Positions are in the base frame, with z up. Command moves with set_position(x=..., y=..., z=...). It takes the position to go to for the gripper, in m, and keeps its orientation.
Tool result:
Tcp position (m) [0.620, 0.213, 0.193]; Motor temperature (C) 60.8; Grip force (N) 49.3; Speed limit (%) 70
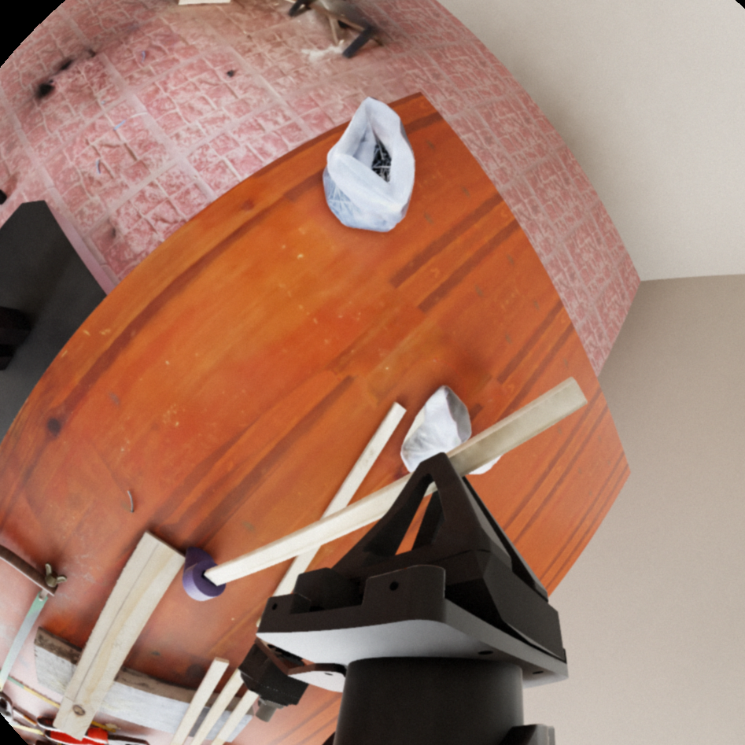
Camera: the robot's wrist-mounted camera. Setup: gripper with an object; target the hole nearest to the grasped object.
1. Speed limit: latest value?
70%
